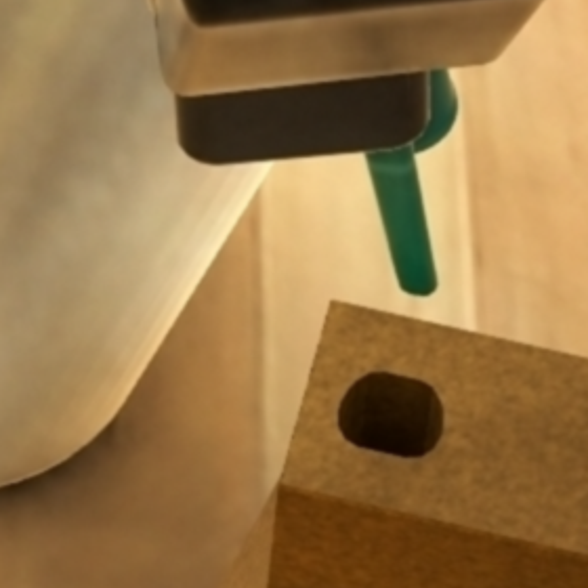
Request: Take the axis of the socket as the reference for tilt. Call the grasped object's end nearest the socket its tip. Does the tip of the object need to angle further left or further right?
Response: Further left
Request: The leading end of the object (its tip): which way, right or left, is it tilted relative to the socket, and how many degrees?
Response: Right, 10°
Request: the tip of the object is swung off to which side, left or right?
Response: right
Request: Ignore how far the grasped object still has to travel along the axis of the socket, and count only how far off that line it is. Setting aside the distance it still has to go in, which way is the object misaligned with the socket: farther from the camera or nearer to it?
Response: Farther
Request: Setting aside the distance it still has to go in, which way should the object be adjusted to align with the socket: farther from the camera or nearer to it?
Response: Nearer
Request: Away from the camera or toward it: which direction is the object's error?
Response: Away from the camera.
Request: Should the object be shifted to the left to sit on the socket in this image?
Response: Yes
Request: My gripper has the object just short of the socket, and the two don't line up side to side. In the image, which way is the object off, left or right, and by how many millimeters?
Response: Right, 1.0 mm
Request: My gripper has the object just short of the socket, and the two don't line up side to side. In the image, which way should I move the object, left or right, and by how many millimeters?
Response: Left, 1.0 mm
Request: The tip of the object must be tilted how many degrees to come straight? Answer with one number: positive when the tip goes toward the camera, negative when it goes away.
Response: +3°
